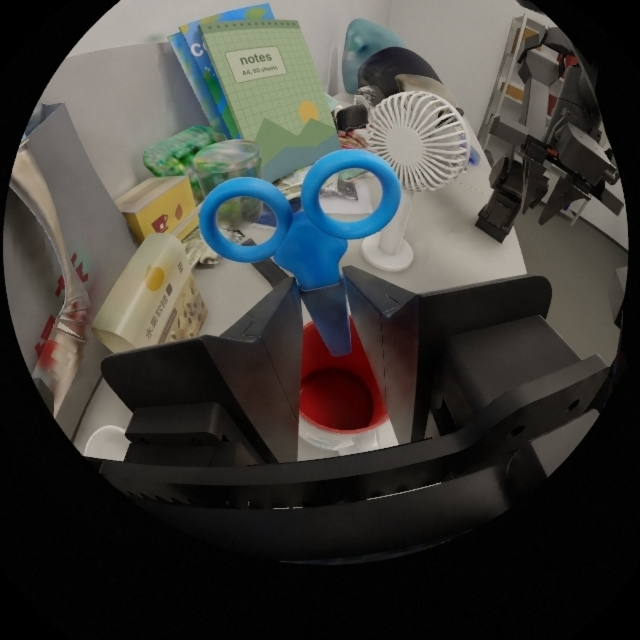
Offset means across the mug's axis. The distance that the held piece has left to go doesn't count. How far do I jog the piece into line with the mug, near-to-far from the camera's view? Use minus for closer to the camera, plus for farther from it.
-9.7 mm

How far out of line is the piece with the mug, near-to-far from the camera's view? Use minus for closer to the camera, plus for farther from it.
+9.7 mm

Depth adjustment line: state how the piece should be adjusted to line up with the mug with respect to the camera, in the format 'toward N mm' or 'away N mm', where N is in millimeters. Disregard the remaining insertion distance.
toward 9.7 mm

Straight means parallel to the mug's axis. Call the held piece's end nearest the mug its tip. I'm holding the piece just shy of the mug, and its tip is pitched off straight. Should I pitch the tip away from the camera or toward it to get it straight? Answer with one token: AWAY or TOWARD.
TOWARD

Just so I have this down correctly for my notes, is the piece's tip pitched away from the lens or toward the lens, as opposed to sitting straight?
Away

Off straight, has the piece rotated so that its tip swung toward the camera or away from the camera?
Away from the camera

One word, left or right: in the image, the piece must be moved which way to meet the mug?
right

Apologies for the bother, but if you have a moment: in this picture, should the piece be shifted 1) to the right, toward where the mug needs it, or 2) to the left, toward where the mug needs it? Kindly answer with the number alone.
1

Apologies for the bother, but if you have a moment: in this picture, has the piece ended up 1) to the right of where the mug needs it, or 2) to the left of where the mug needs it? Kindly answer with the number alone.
2

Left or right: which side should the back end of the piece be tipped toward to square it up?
Right
